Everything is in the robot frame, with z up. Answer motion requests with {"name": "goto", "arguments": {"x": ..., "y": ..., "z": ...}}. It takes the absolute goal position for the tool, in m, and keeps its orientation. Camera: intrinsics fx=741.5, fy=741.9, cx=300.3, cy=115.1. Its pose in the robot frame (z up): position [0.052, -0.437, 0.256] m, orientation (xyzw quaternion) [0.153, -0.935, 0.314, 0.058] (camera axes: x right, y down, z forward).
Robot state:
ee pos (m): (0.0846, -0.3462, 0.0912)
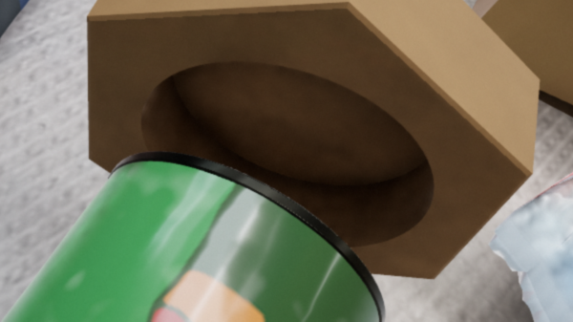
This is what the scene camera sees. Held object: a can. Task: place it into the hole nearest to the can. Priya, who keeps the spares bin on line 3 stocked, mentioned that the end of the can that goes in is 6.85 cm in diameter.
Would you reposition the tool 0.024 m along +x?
{"name": "goto", "arguments": {"x": 0.1086, "y": -0.3462, "z": 0.0912}}
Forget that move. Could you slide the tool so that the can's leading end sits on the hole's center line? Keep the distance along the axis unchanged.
{"name": "goto", "arguments": {"x": 0.0822, "y": -0.3462, "z": 0.0888}}
